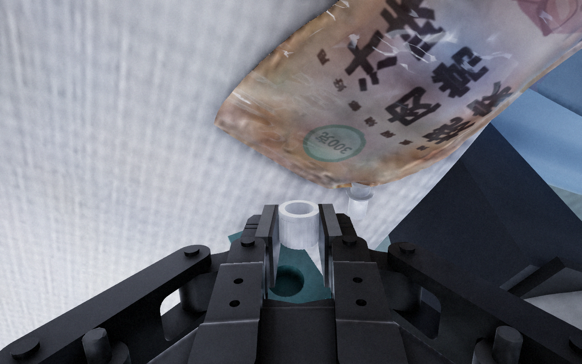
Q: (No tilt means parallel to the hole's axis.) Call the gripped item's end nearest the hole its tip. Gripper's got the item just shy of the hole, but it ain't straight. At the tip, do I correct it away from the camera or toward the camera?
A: Away

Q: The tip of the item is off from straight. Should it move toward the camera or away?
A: away

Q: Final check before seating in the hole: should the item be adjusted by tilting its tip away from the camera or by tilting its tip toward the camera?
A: It should be adjusted by tilting its tip 18° away from the camera.

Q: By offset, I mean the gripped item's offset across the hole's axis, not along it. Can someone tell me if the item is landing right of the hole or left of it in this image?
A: It's landing right of it.

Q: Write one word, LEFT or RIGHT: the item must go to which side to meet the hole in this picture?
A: LEFT

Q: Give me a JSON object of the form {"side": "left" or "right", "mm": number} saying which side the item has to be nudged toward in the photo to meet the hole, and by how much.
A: {"side": "left", "mm": 7.0}
